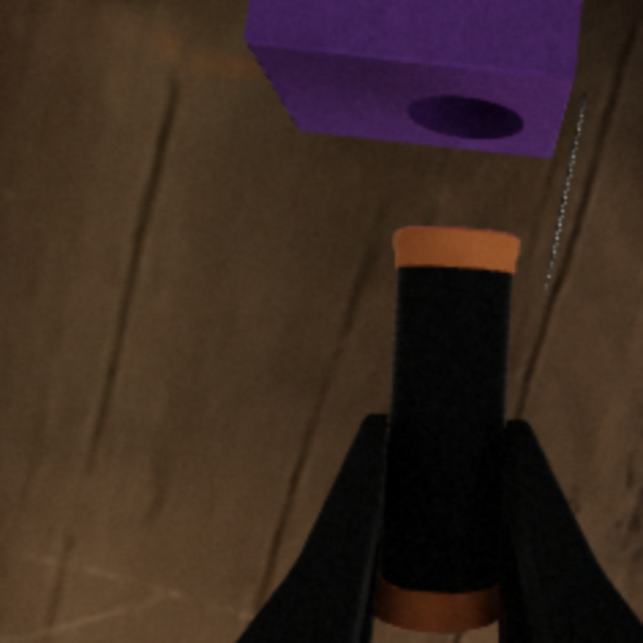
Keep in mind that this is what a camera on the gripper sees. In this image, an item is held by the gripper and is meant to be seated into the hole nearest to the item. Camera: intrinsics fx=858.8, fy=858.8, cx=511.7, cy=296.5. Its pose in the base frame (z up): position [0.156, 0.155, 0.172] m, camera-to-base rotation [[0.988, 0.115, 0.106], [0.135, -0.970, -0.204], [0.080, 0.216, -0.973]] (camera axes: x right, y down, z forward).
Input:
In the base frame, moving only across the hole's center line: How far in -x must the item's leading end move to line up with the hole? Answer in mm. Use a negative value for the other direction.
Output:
0.3
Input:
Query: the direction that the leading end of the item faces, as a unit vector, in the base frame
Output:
[-0.06, 0.97, -0.25]
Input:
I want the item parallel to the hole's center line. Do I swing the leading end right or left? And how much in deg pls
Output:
right, 3°
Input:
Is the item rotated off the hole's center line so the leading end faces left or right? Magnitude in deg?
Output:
left, 3°
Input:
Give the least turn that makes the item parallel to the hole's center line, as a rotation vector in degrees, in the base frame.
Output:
[-6, -1, -3]
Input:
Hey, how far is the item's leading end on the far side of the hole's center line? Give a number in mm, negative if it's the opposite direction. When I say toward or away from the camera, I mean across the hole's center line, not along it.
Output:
-9.8
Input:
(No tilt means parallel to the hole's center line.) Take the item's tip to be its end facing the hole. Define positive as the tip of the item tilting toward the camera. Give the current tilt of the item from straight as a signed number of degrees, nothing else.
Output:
6
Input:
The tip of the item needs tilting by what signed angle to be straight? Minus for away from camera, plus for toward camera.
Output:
-6°
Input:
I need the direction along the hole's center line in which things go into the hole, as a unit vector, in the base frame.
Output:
[0.00, 0.94, -0.35]
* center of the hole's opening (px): (465, 119)
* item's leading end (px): (457, 233)
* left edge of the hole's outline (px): (406, 111)
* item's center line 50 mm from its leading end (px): (439, 566)
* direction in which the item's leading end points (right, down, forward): [0.05, -1.00, 0.04]
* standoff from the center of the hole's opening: 21.8 mm
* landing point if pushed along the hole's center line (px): (472, 97)
